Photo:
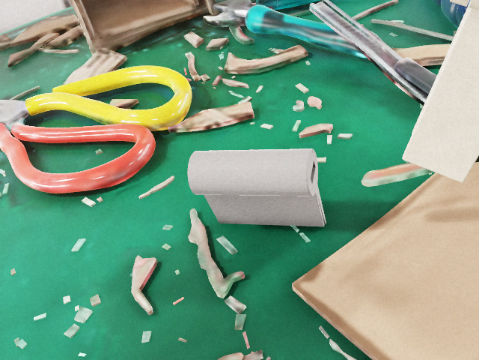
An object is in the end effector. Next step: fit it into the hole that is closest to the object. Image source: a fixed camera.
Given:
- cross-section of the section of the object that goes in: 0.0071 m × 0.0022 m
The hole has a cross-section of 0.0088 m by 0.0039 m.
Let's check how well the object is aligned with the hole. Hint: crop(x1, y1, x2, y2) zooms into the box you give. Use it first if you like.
crop(300, 100, 470, 270)
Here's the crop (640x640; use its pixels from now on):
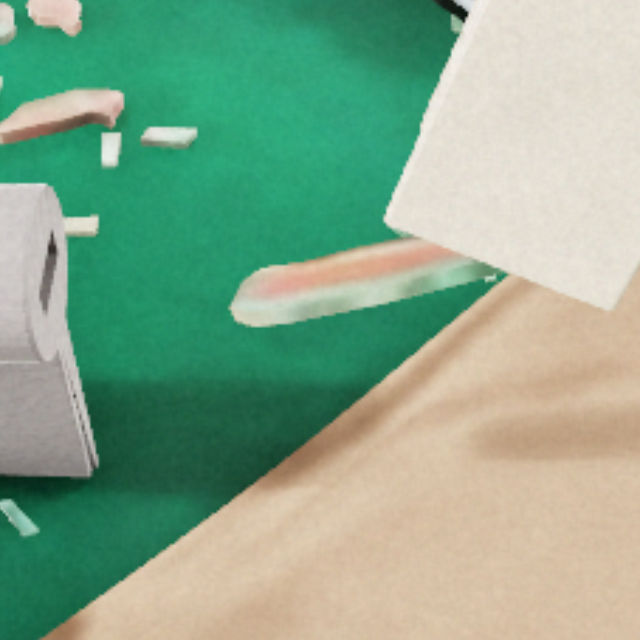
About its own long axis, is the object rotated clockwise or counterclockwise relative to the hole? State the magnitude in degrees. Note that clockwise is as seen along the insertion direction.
9° clockwise
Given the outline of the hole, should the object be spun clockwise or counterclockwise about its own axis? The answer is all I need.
counterclockwise
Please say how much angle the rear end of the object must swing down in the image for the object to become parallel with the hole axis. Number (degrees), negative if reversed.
13
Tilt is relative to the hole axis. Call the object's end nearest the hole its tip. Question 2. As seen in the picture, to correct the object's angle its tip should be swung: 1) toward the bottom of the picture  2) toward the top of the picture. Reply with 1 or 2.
2
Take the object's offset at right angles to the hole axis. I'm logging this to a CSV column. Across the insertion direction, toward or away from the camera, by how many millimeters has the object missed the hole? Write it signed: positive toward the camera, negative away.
-2
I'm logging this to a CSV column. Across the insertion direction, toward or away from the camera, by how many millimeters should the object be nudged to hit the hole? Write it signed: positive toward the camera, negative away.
2
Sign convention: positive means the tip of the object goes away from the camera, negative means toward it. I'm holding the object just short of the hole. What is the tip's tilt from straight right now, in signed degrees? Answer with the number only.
8
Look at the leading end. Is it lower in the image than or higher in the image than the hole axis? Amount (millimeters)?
3 mm lower
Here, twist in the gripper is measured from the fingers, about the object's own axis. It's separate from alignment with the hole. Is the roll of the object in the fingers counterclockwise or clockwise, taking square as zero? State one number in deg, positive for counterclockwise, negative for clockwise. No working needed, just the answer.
10
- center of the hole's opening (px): [48, 273]
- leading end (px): [233, 305]
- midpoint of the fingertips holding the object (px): [529, 176]
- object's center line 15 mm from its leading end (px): [388, 271]
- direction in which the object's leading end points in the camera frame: [-0.86, 0.22, 0.46]
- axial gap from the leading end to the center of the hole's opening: 18 mm
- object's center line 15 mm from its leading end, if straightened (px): [395, 306]
